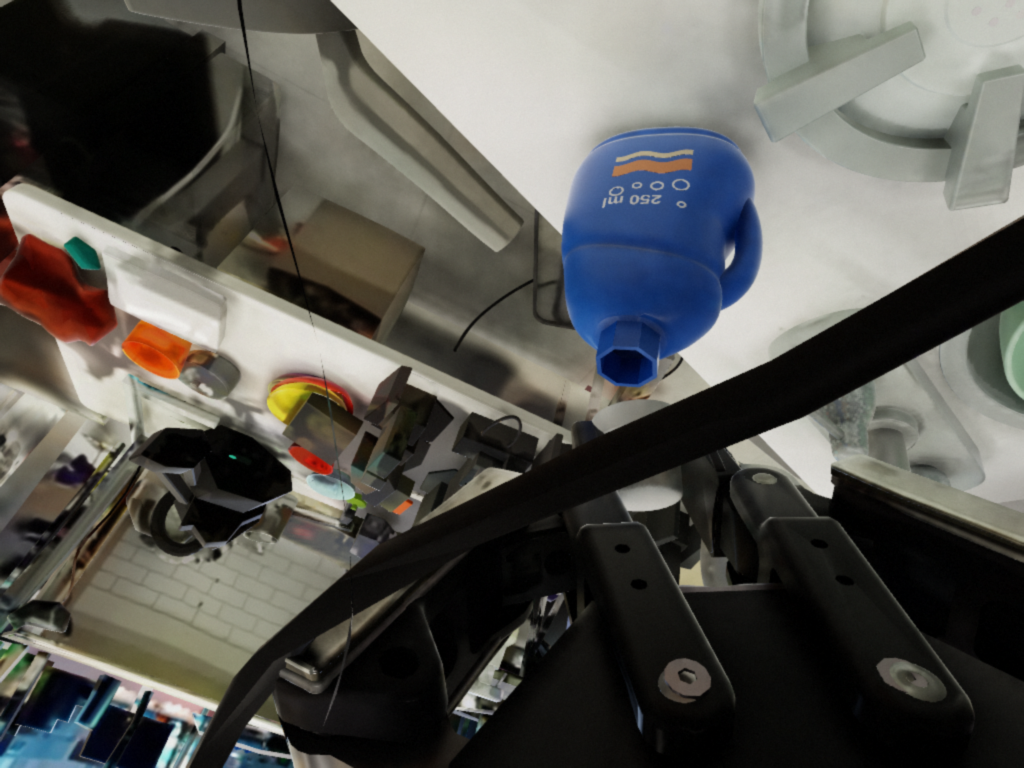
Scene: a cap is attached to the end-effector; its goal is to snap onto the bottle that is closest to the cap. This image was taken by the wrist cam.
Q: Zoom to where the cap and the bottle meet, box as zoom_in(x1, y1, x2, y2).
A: zoom_in(530, 260, 810, 540)
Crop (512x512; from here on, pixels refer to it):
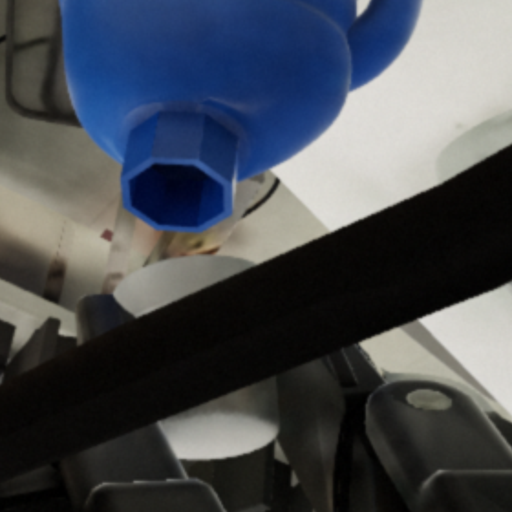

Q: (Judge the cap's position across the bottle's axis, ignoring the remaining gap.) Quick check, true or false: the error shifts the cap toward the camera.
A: True

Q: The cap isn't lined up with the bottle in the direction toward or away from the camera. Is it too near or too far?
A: Too near

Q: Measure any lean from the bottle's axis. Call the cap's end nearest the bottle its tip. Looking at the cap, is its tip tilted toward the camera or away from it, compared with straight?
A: toward

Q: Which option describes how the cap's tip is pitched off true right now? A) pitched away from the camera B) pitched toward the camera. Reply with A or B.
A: B

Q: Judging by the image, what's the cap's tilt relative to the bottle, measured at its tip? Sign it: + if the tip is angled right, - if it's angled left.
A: -14°

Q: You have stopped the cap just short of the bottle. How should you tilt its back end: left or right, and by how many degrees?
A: Left, 14°
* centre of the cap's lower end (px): (194,292)
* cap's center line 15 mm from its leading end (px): (205,383)
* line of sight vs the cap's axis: 63 degrees
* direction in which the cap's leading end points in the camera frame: [-0.01, -0.86, 0.52]

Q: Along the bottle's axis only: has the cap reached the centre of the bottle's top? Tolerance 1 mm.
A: no
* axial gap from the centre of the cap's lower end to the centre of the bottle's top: 22.9 mm
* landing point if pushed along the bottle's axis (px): (209,182)
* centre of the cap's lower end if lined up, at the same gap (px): (158,304)
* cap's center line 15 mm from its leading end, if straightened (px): (182,374)
